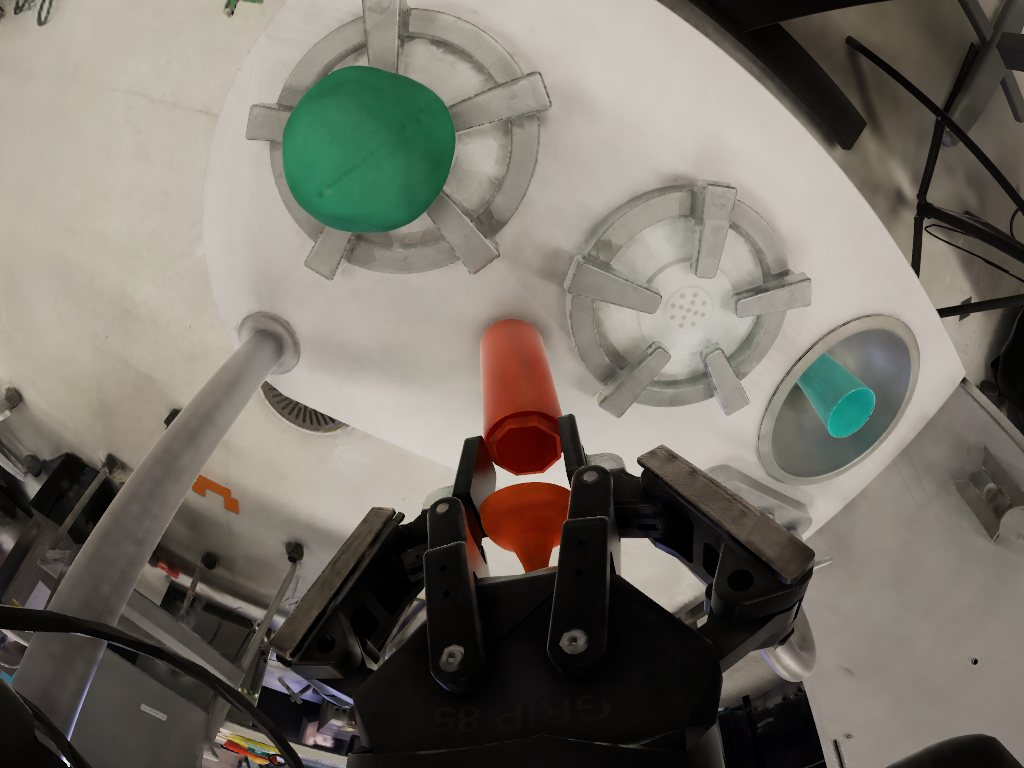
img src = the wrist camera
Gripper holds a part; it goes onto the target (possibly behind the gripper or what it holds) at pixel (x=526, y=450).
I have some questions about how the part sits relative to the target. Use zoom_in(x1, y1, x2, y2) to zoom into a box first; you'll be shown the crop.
zoom_in(390, 370, 630, 610)
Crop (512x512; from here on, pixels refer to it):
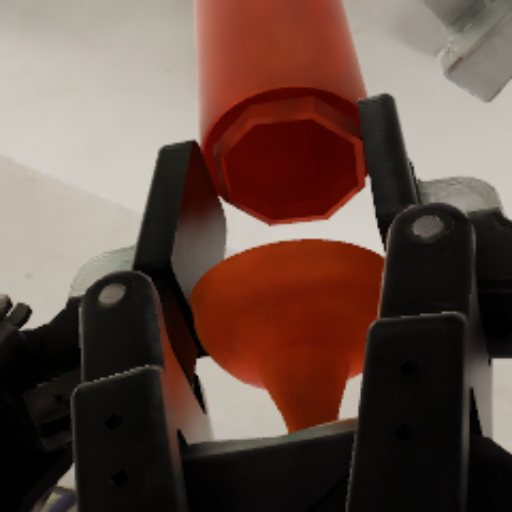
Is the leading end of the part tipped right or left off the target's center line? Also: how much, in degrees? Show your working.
Leading end at (297, 301)
20 mm back along its center line: (304, 408)
If it were straight, that would be at (301, 401)
The difference has a component of 3.4 px right
At about 6.66 px/mm, that's 3.4 / 6.66 = 0.5 mm
Its rear end leans asin(0.5 / 20) = 1° that way, so its leading end points left
So: Left, 1°
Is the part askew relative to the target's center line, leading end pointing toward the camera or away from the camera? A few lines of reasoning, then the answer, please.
Leading end at (297, 301)
20 mm back along its center line: (304, 408)
If it were straight, that would be at (301, 401)
The difference has a component of 7.3 px away from the camera
At about 3.55 px/mm, that's 7.3 / 3.55 = 2.1 mm
Its rear end leans asin(2.1 / 20) = 6° that way, so its leading end points toward the camera
So: Toward
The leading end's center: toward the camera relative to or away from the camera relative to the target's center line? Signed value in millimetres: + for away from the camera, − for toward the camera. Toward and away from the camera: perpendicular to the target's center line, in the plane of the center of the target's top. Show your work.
Leading end at (297, 301), target at (290, 172)
Gap along the axis ≈ 30.6 mm
Pushed straight on, it lands at (291, 174)
Its miss has a component of 3.0 px away from the camera
Scale that way ≈ 3.91 px/mm
Offset = 3.0 / 3.91 = 0.8 mm
So: 0.8
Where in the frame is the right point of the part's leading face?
(404, 292)
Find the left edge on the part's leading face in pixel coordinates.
(189, 306)
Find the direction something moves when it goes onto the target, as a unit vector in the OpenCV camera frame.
[0.00, -0.56, 0.83]
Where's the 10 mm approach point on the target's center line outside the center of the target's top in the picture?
(292, 209)
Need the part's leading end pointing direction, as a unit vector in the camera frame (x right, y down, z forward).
[-0.04, -0.64, 0.77]
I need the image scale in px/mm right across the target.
5.4
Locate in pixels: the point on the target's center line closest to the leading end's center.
(295, 298)
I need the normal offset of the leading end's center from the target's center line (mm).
0.8 mm
